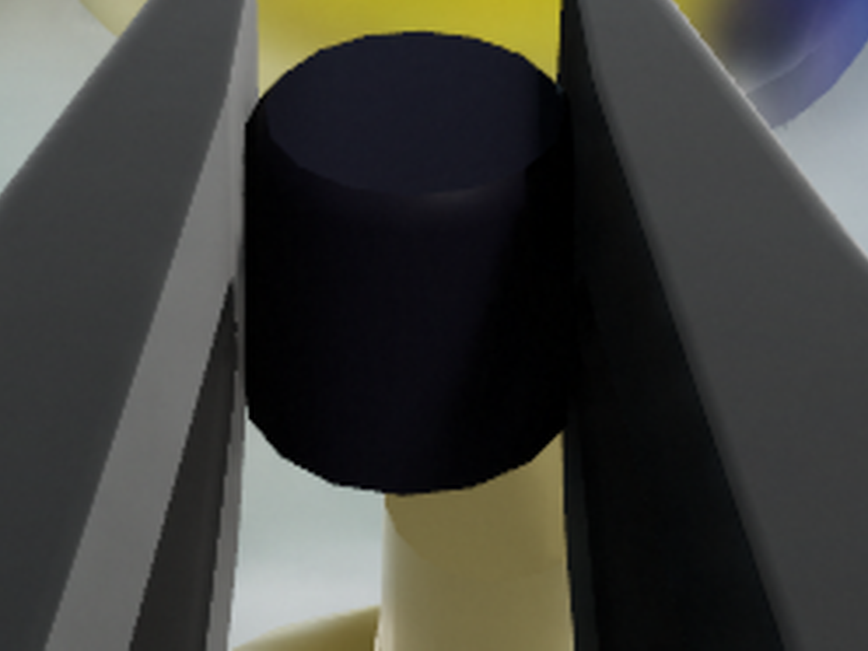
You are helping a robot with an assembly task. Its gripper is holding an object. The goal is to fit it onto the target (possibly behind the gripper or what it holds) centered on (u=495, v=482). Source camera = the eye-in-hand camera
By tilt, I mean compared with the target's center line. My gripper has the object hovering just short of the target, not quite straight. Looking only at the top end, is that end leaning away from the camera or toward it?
Away from the camera.
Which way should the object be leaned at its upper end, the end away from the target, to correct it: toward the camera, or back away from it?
Toward the camera
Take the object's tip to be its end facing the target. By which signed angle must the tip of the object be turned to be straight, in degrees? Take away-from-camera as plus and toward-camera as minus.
+10°
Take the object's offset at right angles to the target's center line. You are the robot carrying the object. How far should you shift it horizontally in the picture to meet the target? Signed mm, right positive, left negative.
+4.2 mm
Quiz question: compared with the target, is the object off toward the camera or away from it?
Toward it
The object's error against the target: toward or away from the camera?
Toward
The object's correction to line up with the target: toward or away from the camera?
Away
